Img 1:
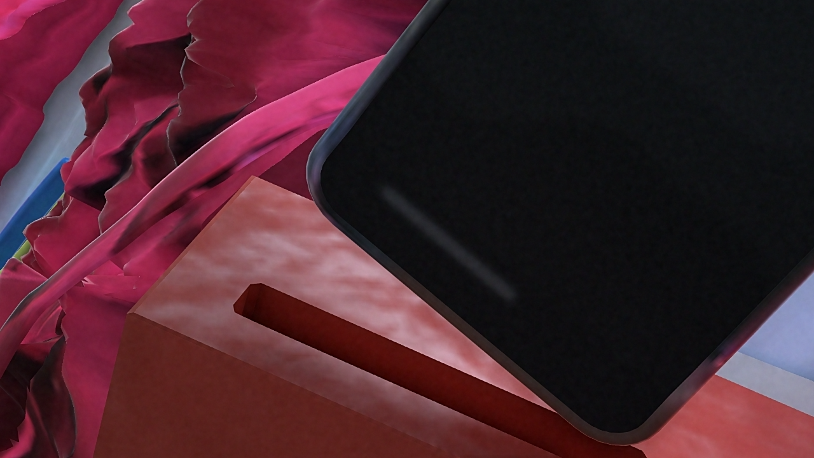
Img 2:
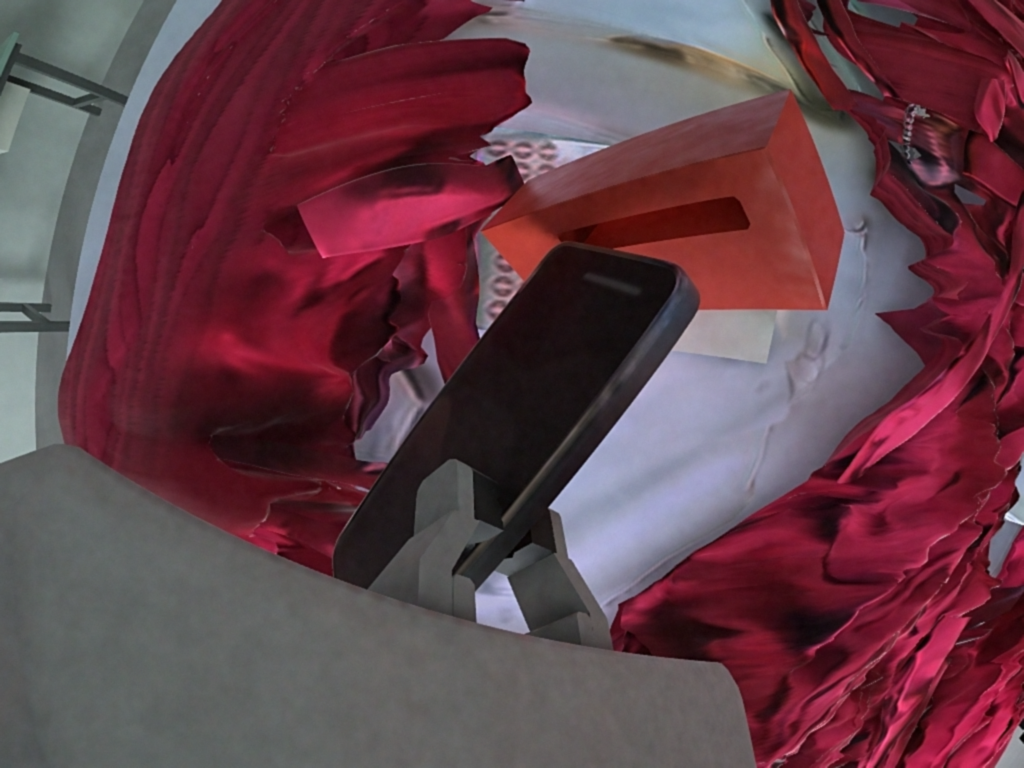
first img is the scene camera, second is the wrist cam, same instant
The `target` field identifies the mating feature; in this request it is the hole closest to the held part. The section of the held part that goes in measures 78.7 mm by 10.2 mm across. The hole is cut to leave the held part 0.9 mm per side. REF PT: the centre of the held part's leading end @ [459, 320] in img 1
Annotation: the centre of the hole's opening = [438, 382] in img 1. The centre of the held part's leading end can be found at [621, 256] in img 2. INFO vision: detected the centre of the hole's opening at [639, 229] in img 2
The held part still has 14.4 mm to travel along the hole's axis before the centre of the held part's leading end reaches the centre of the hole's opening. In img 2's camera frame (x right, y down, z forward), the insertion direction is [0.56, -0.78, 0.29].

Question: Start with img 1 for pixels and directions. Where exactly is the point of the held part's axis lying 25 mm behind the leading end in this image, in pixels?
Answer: [545, 223]
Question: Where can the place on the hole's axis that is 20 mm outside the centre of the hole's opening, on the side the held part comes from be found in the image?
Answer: [469, 296]
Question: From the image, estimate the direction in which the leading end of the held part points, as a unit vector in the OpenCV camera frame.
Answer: [-0.59, 0.69, 0.42]
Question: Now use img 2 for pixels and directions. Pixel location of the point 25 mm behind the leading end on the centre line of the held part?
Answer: [575, 316]
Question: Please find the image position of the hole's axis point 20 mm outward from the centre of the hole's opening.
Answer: [613, 267]
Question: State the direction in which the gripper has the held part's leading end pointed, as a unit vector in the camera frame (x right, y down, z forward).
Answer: [0.60, -0.79, -0.07]
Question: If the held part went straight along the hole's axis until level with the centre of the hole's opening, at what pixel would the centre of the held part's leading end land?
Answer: [640, 229]
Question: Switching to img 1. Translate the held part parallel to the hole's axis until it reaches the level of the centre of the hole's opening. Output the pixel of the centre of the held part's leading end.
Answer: [437, 381]
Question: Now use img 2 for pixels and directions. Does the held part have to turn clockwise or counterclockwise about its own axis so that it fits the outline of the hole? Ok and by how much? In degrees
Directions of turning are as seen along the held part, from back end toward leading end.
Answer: 0.1 degrees clockwise
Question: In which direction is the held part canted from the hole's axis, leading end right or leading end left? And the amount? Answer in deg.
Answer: 2.5 degrees right
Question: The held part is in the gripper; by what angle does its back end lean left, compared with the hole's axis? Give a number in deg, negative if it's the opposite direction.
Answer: 2.5
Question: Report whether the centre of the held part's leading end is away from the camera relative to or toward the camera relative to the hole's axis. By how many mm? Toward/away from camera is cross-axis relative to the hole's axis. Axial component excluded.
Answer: 0.2 mm toward
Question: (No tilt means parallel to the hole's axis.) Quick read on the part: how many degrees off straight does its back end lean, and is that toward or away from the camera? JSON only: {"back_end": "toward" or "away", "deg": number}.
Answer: {"back_end": "away", "deg": 20.9}
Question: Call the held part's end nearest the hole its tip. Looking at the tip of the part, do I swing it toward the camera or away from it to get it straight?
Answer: Away
